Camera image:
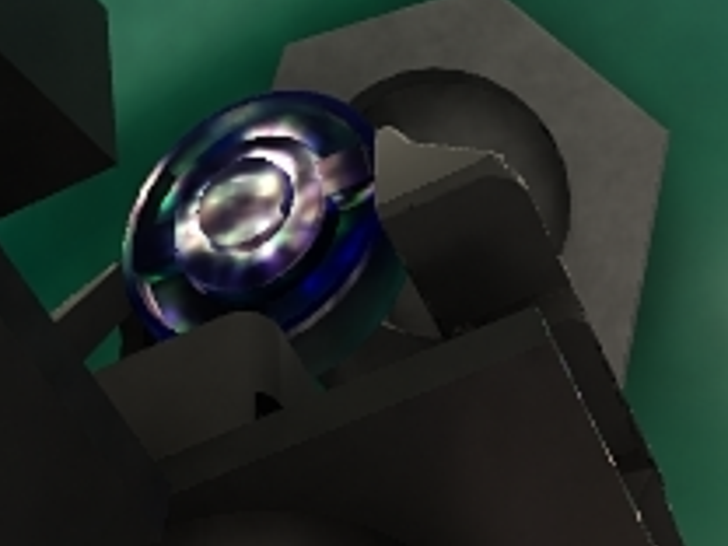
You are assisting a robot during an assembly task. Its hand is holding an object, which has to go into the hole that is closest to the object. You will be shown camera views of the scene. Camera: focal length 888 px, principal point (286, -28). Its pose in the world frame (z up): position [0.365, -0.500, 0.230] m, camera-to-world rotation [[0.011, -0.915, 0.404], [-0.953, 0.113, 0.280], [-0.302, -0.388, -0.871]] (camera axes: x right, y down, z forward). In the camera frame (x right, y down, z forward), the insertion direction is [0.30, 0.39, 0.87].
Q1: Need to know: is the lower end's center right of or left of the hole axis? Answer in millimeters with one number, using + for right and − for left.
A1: -31.4
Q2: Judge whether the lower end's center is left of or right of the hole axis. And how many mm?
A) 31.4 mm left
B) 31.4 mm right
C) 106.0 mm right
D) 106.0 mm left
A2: A
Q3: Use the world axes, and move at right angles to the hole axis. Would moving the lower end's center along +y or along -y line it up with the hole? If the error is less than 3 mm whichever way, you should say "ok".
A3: -y
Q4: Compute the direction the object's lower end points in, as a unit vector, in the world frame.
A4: [-0.36, -0.15, -0.92]
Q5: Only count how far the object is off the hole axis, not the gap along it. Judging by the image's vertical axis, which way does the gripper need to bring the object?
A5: Up
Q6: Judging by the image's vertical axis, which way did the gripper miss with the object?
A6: Down
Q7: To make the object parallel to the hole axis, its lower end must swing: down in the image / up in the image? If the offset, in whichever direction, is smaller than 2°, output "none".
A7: Up
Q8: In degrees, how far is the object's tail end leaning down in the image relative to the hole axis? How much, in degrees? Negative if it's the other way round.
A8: -21
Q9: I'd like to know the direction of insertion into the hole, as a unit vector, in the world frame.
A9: [0.00, 0.00, -1.00]
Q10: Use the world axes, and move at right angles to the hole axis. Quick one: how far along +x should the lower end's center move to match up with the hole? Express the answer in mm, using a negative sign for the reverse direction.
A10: 15.5
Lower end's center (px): (284, 249)
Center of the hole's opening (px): (432, 195)
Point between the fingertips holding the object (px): (266, 213)
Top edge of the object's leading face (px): (305, 132)
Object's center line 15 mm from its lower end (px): (256, 216)
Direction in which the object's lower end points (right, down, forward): [0.41, 0.67, 0.61]
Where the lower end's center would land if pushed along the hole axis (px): (315, 260)
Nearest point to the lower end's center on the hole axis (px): (413, 175)
